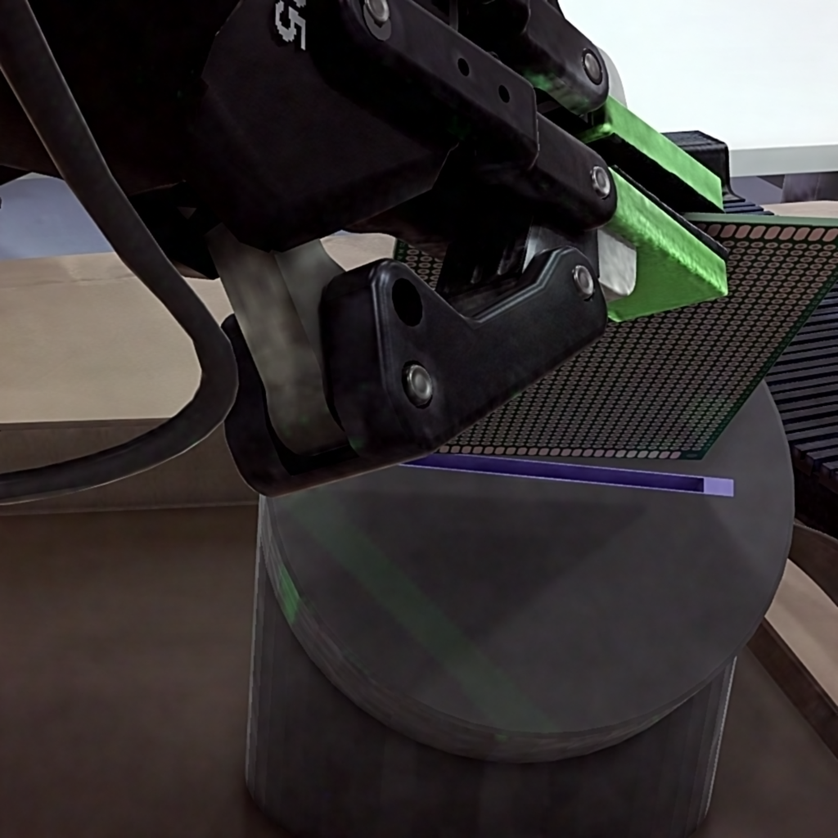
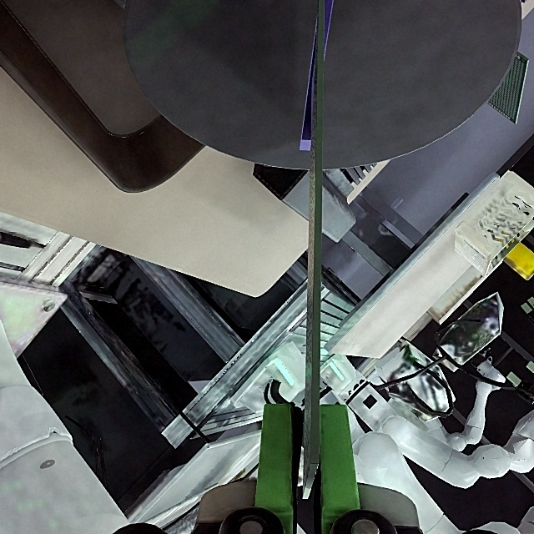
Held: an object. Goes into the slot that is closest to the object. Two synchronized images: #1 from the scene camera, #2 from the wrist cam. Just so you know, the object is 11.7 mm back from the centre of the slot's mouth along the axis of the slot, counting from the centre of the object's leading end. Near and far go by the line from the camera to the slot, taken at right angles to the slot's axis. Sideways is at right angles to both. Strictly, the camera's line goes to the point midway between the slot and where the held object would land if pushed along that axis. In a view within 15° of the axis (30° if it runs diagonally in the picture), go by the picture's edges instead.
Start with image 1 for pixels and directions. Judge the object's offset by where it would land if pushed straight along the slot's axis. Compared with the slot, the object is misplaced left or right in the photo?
Left
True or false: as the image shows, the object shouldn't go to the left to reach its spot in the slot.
True
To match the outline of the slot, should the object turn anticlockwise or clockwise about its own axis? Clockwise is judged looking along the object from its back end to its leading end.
Clockwise
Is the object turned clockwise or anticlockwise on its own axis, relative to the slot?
Anticlockwise
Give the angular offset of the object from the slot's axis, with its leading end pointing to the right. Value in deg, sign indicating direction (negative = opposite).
1
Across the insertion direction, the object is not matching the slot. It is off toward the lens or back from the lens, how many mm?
Toward the lens, 1.6 mm.
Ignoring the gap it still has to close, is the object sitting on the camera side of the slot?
Yes
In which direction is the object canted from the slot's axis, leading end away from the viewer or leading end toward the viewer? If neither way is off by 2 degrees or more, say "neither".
neither
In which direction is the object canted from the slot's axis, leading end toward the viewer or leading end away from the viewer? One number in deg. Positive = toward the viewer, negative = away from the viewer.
-1
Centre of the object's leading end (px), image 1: [530, 453]
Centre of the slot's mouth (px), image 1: [534, 469]
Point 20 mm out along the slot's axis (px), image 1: [550, 440]
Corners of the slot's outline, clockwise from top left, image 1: [362, 445], [704, 478], [704, 492], [361, 460]
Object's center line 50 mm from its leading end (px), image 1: [568, 372]
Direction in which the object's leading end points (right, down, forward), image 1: [-0.10, 0.35, 0.93]
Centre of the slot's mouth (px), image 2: [316, 67]
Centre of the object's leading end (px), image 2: [316, 89]
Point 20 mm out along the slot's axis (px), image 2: [315, 116]
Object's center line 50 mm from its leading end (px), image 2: [313, 226]
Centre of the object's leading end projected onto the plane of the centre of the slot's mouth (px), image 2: [316, 60]
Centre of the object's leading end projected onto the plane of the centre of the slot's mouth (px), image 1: [521, 469]
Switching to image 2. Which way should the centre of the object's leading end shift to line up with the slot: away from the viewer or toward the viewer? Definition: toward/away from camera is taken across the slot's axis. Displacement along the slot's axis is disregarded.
Away
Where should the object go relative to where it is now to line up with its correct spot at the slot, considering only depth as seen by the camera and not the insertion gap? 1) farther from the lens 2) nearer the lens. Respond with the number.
1
